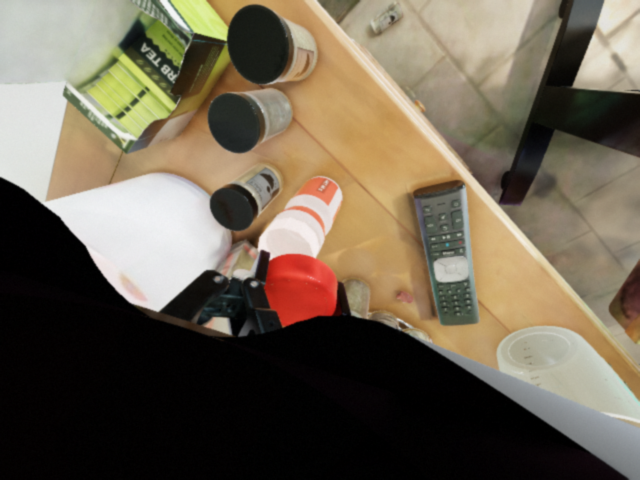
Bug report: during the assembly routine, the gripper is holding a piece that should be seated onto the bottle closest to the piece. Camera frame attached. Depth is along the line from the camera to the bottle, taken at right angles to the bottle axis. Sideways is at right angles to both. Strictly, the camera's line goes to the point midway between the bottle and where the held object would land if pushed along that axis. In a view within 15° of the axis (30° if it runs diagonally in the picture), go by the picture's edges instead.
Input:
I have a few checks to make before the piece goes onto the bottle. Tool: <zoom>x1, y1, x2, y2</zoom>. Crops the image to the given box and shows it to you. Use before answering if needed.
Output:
<zoom>200, 150, 380, 330</zoom>
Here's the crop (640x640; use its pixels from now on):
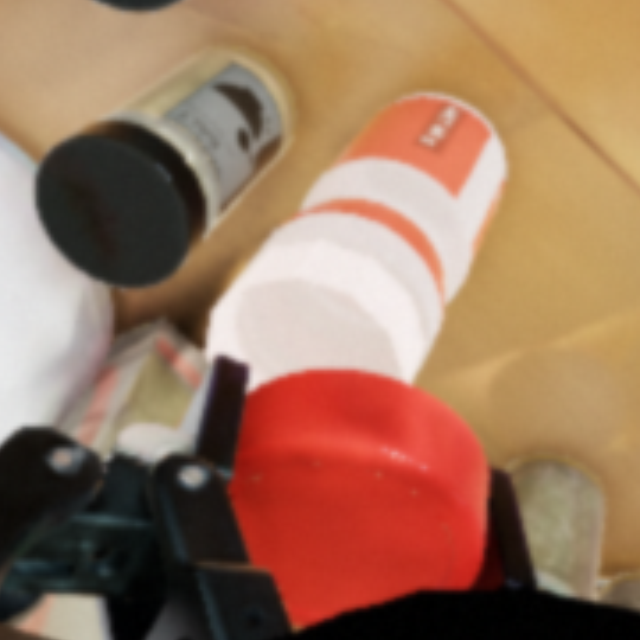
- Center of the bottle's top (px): (305, 366)
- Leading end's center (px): (350, 472)
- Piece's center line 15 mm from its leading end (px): (339, 530)
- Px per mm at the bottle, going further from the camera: 3.4
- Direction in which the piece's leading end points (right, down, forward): [0.08, -0.60, 0.80]
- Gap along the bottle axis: 30.5 mm
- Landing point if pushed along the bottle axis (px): (389, 386)
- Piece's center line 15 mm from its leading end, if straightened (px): (327, 523)
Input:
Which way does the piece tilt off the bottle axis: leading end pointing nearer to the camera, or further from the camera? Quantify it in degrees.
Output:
Nearer, 2°
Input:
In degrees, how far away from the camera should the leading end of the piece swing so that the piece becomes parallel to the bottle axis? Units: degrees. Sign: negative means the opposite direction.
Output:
+2
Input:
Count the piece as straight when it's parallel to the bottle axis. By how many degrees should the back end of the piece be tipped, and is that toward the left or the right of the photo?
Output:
10°, toward the left.
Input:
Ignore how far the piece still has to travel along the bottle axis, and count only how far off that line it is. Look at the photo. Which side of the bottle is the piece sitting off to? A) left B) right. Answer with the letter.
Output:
B
